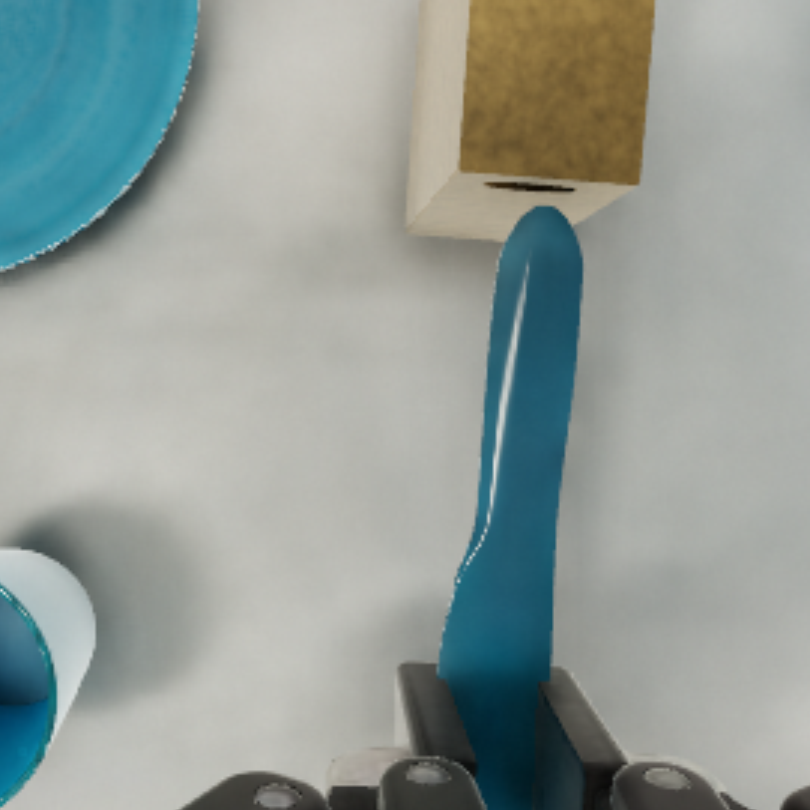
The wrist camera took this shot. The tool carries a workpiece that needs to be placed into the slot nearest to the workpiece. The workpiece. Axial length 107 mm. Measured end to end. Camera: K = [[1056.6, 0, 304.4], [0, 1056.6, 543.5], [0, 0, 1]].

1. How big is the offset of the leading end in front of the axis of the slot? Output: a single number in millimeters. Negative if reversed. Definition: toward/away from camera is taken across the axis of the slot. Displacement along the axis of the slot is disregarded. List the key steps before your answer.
Leading end at [545, 207], slot at [529, 187]
Gap along the axis ≈ 3.2 mm
Pushed straight in, it lands at [547, 184]
Its miss has a component of 3.1 px toward the viewer
Scale that way ≈ 1.7 px/mm
Offset = 3.1 / 1.7 = 1.8 mm
Answer: +1.8
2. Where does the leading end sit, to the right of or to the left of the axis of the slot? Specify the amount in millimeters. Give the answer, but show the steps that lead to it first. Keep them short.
Leading end at [545, 207], slot at [529, 187]
Gap along the axis ≈ 3.2 mm
Pushed straight in, it lands at [547, 184]
Its miss has a component of 17.3 px to the right
Scale that way ≈ 6.96 px/mm
Offset = 17.3 / 6.96 = 2.5 mm
Answer: Right, 2.5 mm
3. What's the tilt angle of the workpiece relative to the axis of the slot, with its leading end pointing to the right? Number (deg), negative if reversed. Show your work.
Leading end at [545, 207]
50 mm back along its center line: [516, 547]
If it were straight, that would be at [519, 547]
The difference has a component of 2.6 px to the left
At about 6.78 px/mm, that's 2.6 / 6.78 = 0.4 mm
Its tail end leans asin(0.4 / 50) = 0° that way
Answer: 0
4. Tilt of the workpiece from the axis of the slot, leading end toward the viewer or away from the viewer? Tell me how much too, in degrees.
0°
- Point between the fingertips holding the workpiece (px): [479, 718]
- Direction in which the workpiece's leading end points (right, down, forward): [0.07, -0.99, -0.09]
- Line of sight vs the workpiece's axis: 77°
